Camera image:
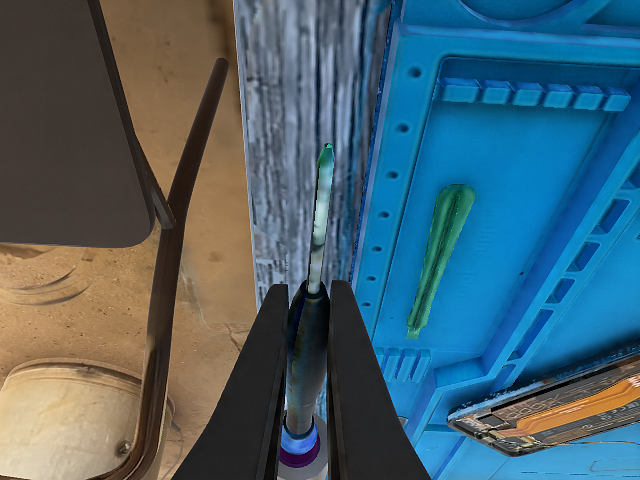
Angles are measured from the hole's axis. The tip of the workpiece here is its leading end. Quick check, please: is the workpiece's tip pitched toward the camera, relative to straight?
No
